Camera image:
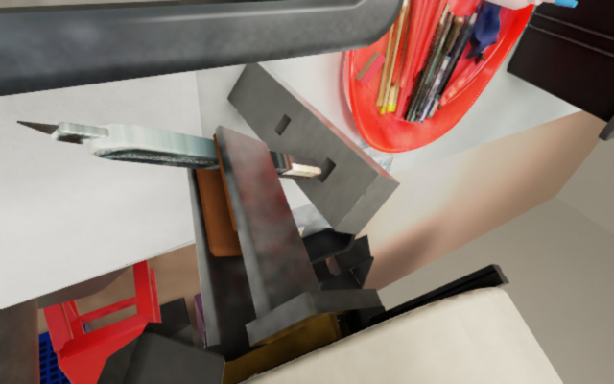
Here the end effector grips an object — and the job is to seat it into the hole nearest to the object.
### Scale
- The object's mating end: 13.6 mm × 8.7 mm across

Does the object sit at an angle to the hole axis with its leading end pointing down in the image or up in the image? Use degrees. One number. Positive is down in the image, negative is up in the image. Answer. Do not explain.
-6

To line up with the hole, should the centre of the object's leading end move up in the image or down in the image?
Up

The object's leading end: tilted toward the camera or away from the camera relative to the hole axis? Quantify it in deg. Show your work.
If it were straight, the object would be seen about 43° from end-on
It's seen about 35° from end-on
Its back end leans 43 - 35 = 8° toward the camera, so its leading end points away from the camera
Final answer: 8° away

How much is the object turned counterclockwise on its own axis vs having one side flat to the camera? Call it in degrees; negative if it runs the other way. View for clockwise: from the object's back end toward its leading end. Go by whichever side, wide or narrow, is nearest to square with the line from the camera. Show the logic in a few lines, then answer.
Across its leading end, its midline runs from (310, 164) to (313, 177)
Square to the camera, that would run from (313, 164) to (311, 177)
So it's rolled about 26° counterclockwise
Final answer: +26

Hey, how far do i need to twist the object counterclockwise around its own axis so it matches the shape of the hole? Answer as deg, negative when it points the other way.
+33

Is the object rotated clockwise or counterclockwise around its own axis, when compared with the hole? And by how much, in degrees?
33° clockwise

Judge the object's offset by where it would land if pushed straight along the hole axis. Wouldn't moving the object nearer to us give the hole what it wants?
Yes

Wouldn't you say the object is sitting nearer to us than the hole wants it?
No

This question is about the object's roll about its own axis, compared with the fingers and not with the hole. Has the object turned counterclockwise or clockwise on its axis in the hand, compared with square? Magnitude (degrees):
15° clockwise

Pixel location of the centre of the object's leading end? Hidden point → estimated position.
(312, 170)

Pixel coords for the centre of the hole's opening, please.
(325, 170)

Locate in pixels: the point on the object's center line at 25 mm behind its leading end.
(286, 167)

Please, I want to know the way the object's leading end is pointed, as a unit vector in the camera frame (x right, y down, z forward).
[0.59, 0.03, 0.81]

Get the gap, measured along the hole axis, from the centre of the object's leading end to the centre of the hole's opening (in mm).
2.2

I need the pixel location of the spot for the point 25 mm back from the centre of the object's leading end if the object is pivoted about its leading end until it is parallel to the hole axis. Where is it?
(284, 160)

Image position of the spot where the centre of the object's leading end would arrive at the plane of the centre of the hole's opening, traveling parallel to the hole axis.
(314, 171)

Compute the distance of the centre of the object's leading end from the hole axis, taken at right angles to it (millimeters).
8.6
